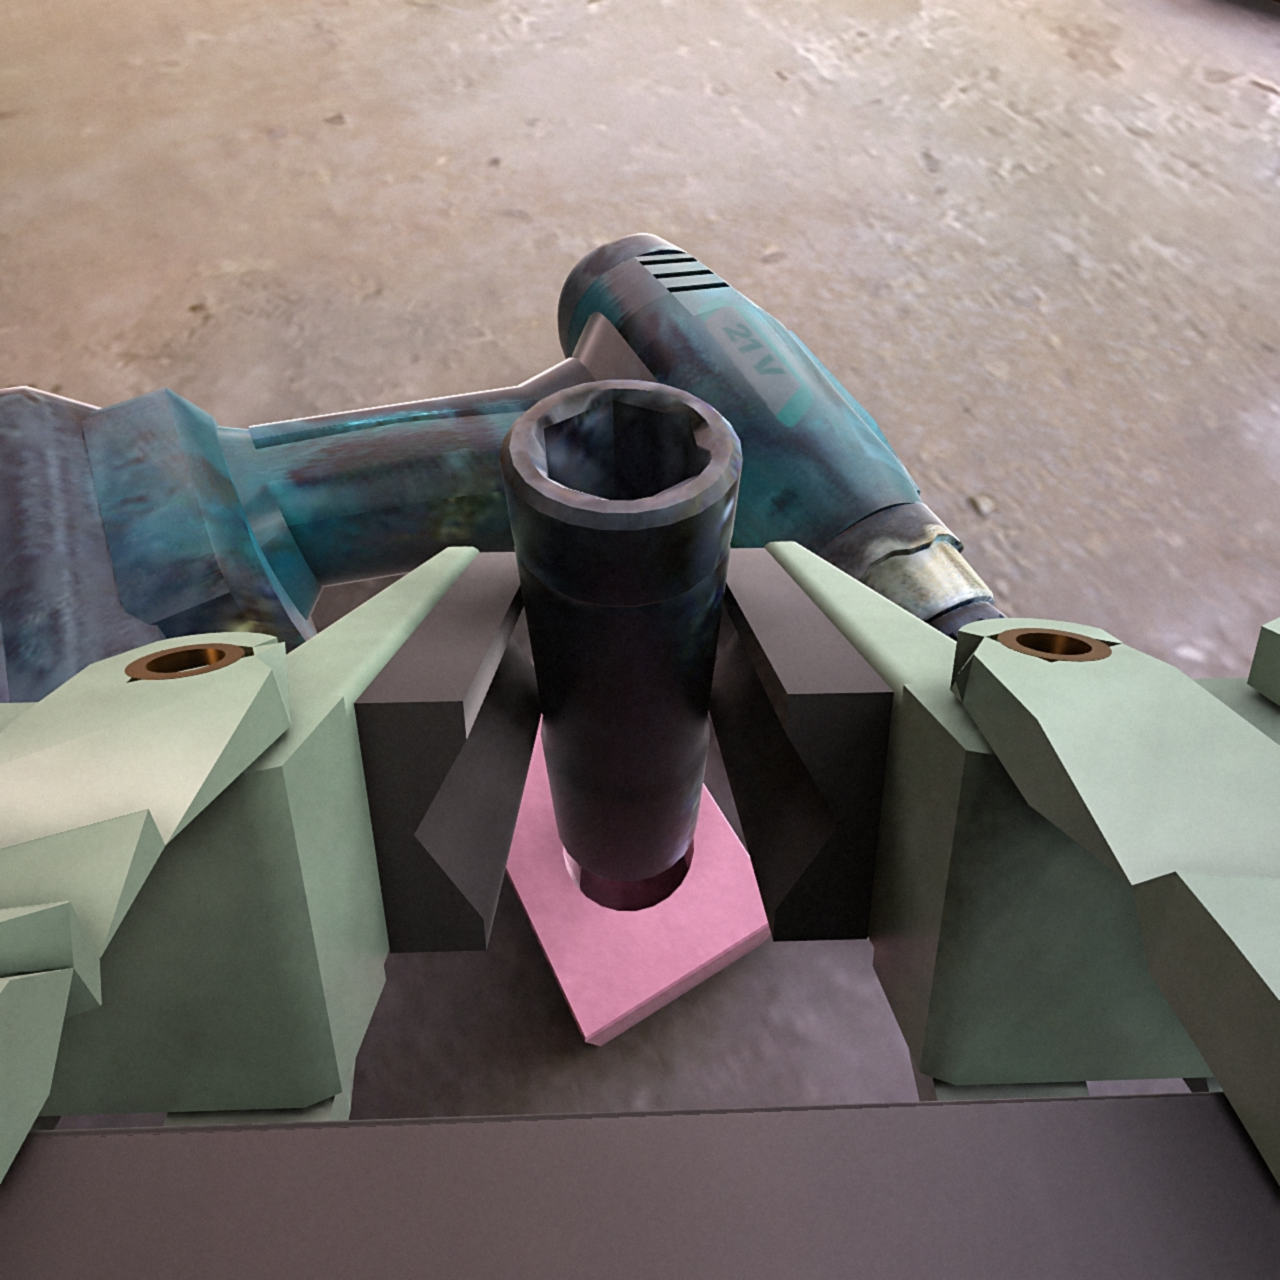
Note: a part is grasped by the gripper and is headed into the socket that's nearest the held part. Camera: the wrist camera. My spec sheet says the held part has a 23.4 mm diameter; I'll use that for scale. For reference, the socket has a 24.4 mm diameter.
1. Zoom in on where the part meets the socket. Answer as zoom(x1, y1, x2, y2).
zoom(300, 310, 1030, 1040)
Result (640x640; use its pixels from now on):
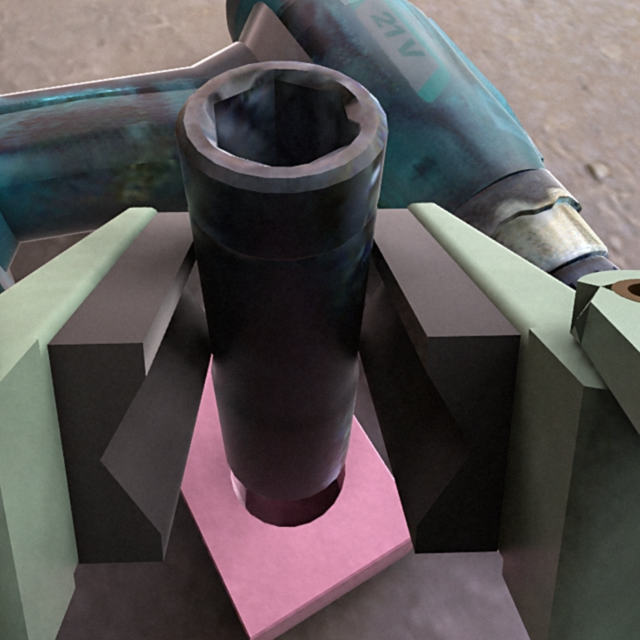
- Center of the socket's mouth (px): x=287, y=467
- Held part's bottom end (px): x=286, y=444
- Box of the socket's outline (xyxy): [230, 412, 345, 527]
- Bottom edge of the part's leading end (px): x=285, y=504
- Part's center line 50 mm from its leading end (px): x=284, y=271
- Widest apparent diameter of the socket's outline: 116 px
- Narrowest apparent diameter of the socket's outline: 114 px
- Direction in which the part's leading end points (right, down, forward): [-0.01, 0.64, 0.77]
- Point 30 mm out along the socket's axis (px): x=280, y=422
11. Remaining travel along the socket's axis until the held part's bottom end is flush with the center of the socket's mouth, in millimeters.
Unclear from nearly end-on: about 7 to 22 mm. A side view would settle it.
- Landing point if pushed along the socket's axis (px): x=289, y=466
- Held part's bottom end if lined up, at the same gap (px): x=284, y=444
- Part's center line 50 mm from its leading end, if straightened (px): x=269, y=329
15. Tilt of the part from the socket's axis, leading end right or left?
Left
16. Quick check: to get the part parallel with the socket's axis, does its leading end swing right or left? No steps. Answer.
Right
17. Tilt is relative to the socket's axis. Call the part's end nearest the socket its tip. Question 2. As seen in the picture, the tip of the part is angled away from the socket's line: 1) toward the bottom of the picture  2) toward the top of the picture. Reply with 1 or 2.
1
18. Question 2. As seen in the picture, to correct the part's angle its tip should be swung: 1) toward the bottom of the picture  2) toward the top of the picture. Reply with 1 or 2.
2
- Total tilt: 10°
